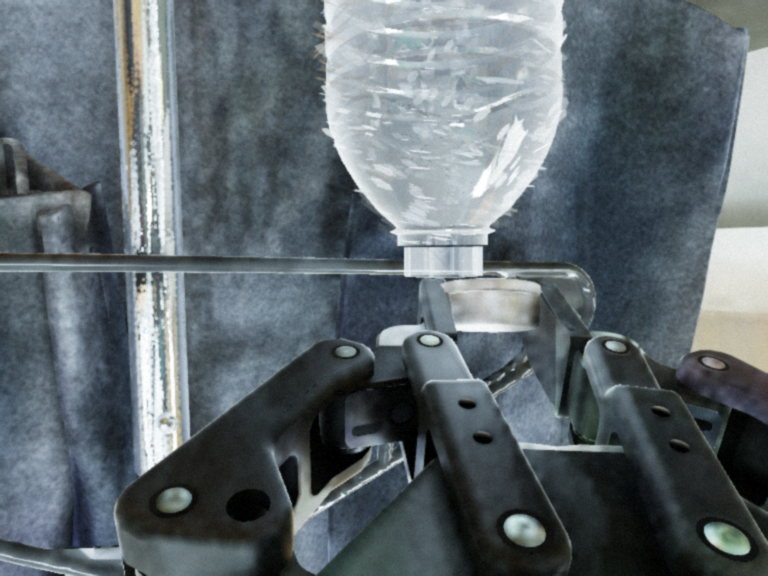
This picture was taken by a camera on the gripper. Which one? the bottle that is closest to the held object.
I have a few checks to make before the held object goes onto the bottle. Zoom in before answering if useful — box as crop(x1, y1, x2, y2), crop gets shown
crop(360, 150, 640, 430)
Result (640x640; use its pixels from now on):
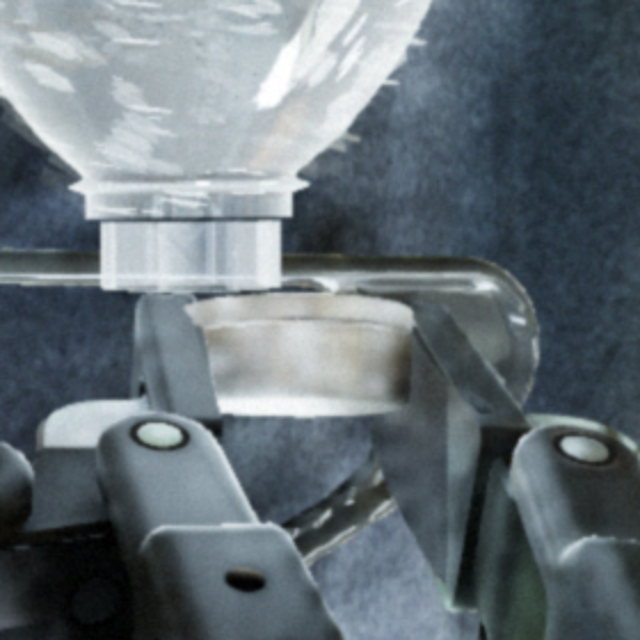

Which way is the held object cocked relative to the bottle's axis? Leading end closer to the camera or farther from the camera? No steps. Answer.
Farther

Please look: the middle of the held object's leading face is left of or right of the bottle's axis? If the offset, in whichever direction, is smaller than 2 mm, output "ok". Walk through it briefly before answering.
Leading end at (293, 311), bottle at (188, 286)
Gap along the axis ≈ 3.1 mm
Pushed straight on, it lands at (293, 286)
Its miss has a component of 105.2 px right
Scale that way ≈ 8.11 px/mm
Offset = 105.2 / 8.11 = 13.0 mm
Final answer: Right

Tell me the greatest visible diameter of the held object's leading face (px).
233

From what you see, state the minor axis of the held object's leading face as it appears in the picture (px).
36

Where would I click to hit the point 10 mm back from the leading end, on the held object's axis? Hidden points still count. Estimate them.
(293, 392)

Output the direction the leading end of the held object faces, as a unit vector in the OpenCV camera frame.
[0.02, -0.99, 0.15]

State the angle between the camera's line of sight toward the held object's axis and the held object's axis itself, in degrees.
81

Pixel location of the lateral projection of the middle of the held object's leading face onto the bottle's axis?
(188, 311)
